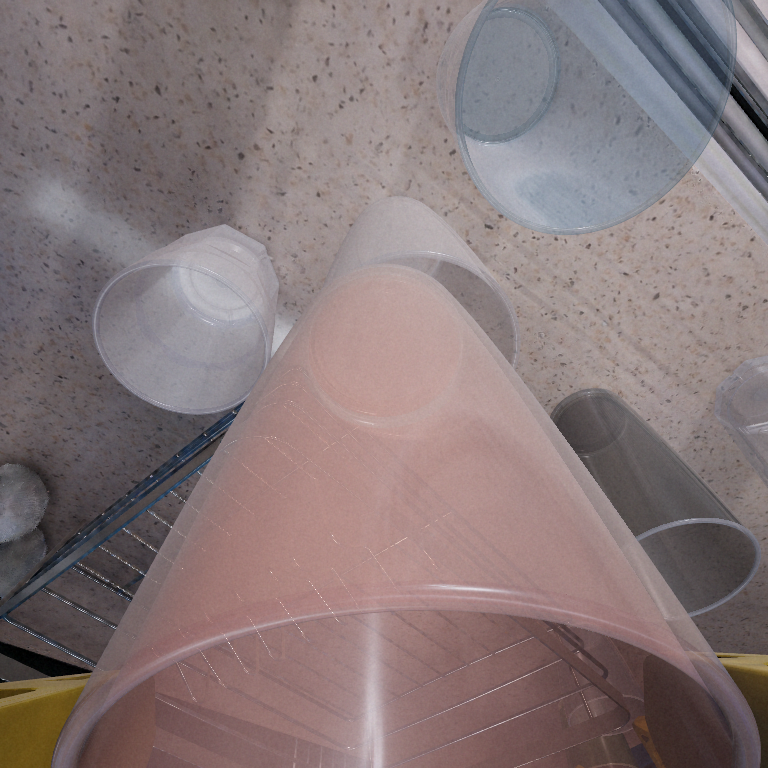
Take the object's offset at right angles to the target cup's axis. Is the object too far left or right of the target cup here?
left

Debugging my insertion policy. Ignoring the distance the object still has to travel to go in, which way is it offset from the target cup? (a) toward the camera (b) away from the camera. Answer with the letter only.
a

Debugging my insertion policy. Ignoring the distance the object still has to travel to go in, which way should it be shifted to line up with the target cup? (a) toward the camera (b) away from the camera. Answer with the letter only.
b

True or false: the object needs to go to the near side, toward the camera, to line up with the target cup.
False

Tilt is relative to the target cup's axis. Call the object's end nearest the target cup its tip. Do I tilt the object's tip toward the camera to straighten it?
Yes.

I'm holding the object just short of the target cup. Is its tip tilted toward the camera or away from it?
Away from the camera.

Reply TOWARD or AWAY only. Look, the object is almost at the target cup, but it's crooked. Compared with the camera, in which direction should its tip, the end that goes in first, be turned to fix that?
TOWARD
